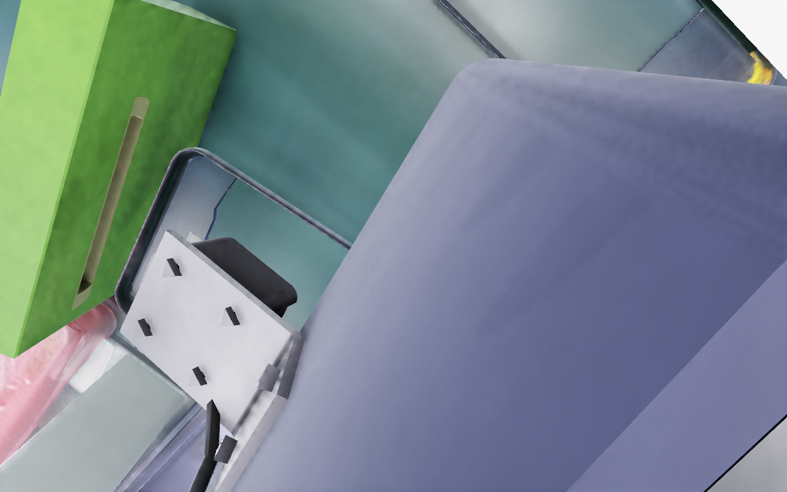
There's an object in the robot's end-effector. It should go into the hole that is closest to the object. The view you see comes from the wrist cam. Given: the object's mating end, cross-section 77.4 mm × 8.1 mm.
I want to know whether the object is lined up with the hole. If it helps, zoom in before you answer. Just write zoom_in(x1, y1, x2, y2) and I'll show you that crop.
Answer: zoom_in(0, 0, 420, 420)
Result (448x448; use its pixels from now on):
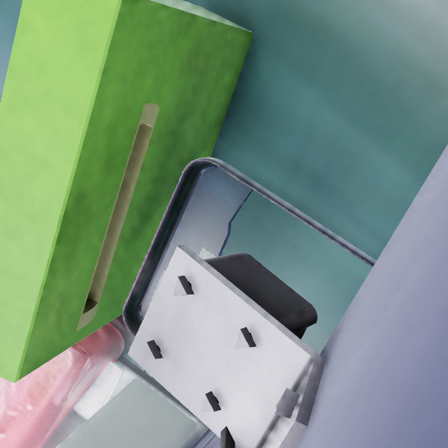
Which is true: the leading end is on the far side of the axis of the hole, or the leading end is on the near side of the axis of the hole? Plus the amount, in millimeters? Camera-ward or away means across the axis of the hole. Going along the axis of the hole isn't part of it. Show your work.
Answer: Leading end at (157, 239), hole at (116, 222)
Gap along the axis ≈ 17.2 mm
Pushed straight in, it lands at (113, 218)
Its miss has a component of 4.8 px to the near side
Scale that way ≈ 1.28 px/mm
Offset = 4.8 / 1.28 = 3.8 mm
Answer: near side, 3.8 mm
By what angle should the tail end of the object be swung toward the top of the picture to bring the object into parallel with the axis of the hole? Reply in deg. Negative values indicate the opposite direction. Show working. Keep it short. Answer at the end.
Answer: Leading end at (157, 239)
50 mm back along its center line: (272, 314)
If it were straight, that would be at (284, 298)
The difference has a component of 19.4 px toward the bottom of the picture
At about 2.79 px/mm, that's 19.4 / 2.79 = 7.0 mm
Its tail end leans asin(7.0 / 50) = 8° that way, so its leading end points toward the top of the picture
Answer: 8
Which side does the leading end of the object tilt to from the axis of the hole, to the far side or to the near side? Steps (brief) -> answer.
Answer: If it were straight, the object would be seen about 70° from end-on
It's seen about 66° from end-on
Its tail end leans 70 - 66 = 4° to the near side, so its leading end points to the far side
Answer: far side
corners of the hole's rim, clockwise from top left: (139, 124), (153, 123), (97, 306), (82, 314)
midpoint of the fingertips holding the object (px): (407, 281)
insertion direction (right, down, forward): [-0.90, -0.43, -0.07]
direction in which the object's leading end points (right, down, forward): [-0.84, -0.54, 0.02]
